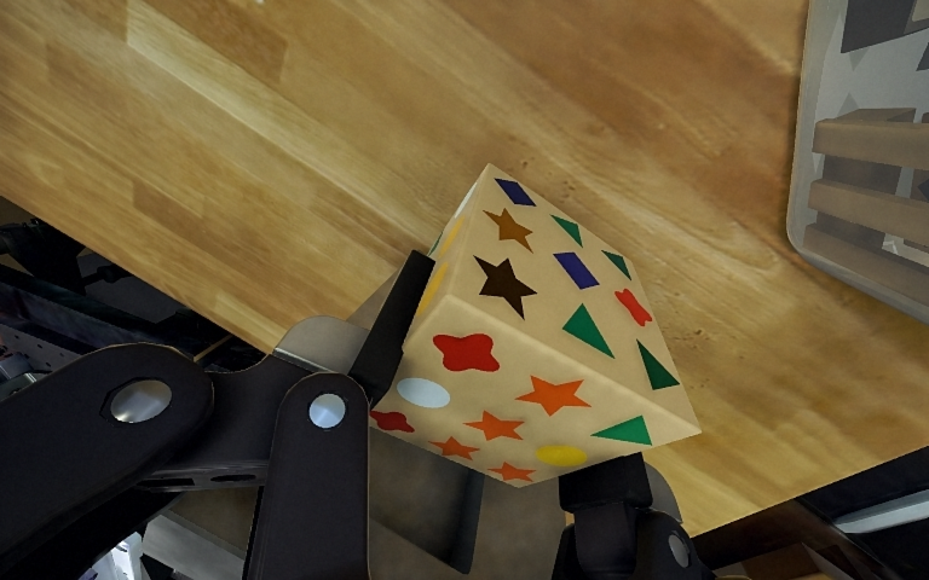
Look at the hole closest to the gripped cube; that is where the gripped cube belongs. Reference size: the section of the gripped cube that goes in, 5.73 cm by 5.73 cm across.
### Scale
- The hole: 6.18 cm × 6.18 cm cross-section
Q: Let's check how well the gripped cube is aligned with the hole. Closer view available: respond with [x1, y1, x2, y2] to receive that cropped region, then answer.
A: [180, 100, 660, 580]
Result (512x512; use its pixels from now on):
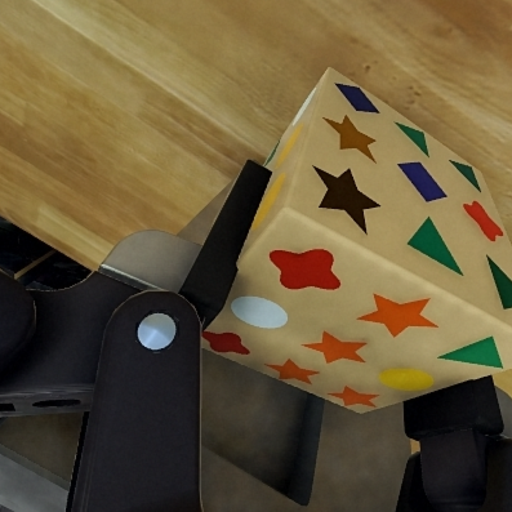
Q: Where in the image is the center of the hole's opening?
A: (250, 345)
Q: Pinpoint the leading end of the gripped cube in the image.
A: (294, 290)
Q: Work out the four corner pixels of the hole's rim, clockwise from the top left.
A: (212, 239), (335, 324), (309, 510), (96, 382)
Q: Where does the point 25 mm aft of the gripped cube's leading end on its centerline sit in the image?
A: (337, 253)
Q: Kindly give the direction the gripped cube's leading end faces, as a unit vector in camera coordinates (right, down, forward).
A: [-0.50, 0.59, 0.63]
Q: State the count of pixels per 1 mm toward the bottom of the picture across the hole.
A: 3.1
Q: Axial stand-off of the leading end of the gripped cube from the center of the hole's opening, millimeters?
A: 19.0 mm
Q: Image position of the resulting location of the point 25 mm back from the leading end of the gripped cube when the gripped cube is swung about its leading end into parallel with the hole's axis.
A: (342, 243)
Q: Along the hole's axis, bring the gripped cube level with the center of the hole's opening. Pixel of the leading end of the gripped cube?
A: (264, 320)
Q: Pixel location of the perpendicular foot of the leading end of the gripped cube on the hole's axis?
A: (282, 314)
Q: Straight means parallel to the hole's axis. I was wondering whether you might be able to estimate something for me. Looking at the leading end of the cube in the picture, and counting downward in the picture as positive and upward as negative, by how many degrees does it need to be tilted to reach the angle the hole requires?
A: +2.7°
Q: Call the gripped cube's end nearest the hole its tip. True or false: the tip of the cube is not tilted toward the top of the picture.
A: False
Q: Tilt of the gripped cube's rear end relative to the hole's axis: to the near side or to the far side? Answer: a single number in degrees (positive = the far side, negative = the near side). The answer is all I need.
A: -11.7
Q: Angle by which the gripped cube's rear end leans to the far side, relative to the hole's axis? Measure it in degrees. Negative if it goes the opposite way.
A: -11.7
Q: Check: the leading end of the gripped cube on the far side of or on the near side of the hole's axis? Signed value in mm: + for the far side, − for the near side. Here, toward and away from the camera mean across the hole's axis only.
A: 11.6
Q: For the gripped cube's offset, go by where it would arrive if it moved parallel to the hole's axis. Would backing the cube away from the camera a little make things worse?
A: Yes
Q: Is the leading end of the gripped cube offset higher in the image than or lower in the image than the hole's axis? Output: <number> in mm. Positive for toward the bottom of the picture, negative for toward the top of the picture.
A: -2.7
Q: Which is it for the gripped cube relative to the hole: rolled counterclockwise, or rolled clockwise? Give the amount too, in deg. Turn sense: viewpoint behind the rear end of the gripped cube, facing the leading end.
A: counterclockwise, 9.3 deg
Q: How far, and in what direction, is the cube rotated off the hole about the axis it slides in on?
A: 9.3 degrees counterclockwise
